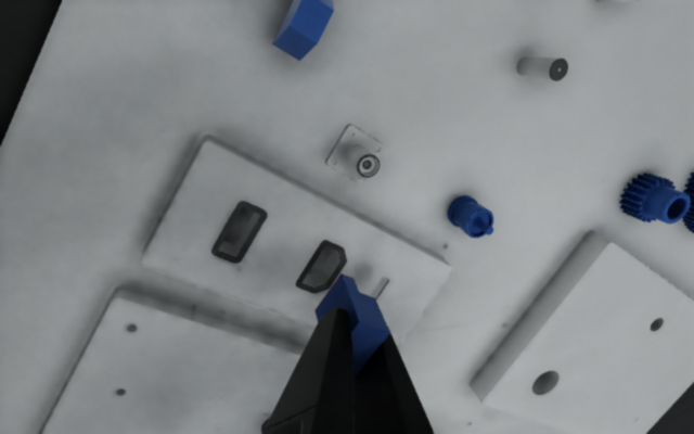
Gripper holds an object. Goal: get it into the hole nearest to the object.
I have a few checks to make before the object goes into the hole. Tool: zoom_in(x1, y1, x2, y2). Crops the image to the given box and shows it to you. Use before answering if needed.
zoom_in(240, 220, 400, 380)
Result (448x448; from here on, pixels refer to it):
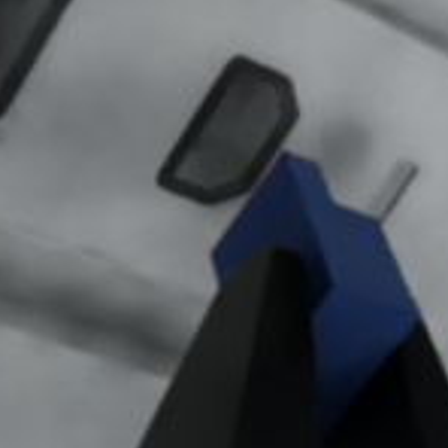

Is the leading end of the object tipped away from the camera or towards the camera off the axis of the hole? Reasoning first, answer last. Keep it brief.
Leading end at (271, 211)
20 mm back along its center line: (309, 323)
If it were straight, that would be at (315, 308)
The difference has a component of 11.0 px away from the camera
At about 6.78 px/mm, that's 11.0 / 6.78 = 1.6 mm
Its tail end leans asin(1.6 / 20) = 5° that way, so its leading end points towards the camera
=> Towards

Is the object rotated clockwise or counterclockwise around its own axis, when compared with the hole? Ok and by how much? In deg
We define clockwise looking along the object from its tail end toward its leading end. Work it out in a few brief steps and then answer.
Across its leading end, its midline runs from (234, 261) to (308, 158)
Matched to the hole, that would run from (234, 261) to (308, 158)
So it's rolled about 0°
=> 0°
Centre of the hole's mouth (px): (234, 136)
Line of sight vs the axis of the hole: 33°
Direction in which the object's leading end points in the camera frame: [-0.24, -0.48, 0.85]
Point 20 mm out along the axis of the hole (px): (269, 214)
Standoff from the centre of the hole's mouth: 19.3 mm
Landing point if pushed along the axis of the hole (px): (237, 136)
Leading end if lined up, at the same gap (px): (267, 211)
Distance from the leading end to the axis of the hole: 0.4 mm
